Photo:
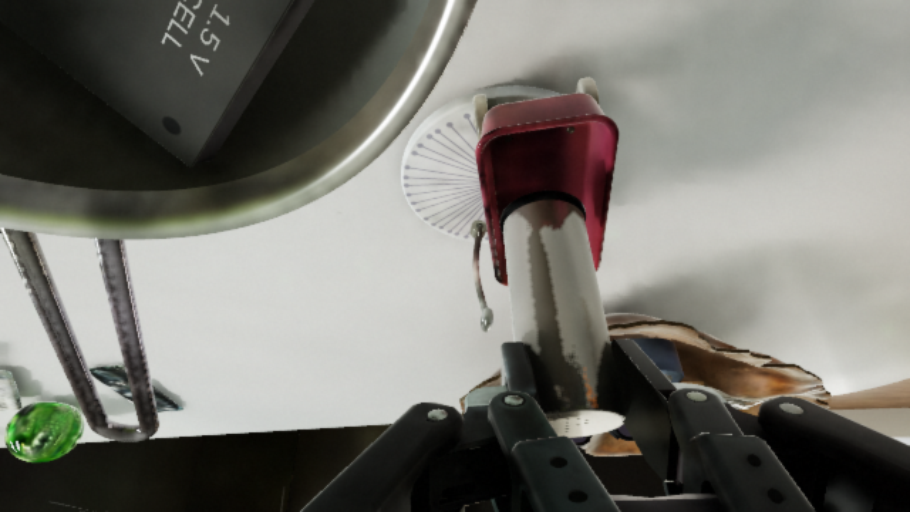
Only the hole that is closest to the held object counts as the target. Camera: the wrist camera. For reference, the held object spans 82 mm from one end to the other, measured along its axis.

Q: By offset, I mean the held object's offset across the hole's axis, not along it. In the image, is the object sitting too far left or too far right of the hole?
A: Left
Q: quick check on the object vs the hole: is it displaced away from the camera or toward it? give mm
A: toward the camera, 5.8 mm
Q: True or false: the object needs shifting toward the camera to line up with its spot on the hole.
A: False
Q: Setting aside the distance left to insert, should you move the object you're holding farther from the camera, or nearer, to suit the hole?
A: Farther
